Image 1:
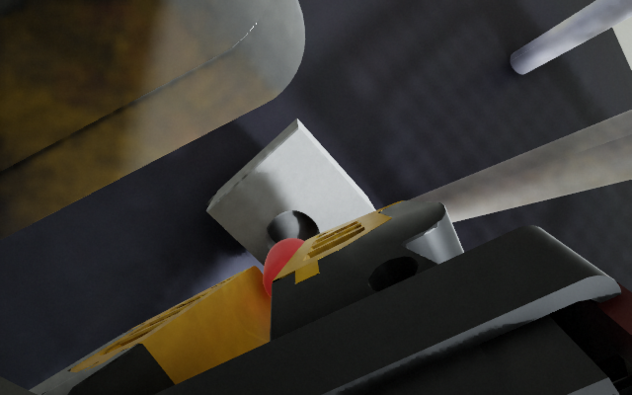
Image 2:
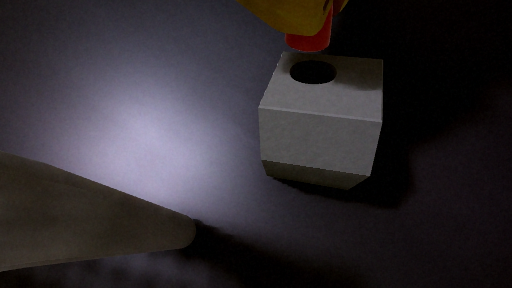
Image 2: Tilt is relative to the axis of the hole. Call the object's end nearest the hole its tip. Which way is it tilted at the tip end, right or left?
left

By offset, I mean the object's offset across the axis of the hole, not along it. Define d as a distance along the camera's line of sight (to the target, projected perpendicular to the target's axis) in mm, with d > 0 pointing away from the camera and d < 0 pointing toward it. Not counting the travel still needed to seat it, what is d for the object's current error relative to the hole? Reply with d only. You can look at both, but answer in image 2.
3.5

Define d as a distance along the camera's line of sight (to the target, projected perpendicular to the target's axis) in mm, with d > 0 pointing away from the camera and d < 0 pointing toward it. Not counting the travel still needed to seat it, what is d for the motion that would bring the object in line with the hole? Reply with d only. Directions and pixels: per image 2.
-3.5

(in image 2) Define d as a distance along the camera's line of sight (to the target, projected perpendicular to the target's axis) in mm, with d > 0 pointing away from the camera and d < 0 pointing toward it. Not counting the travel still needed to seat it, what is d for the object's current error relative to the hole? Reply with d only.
3.5

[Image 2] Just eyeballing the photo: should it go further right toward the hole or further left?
It should go further right.
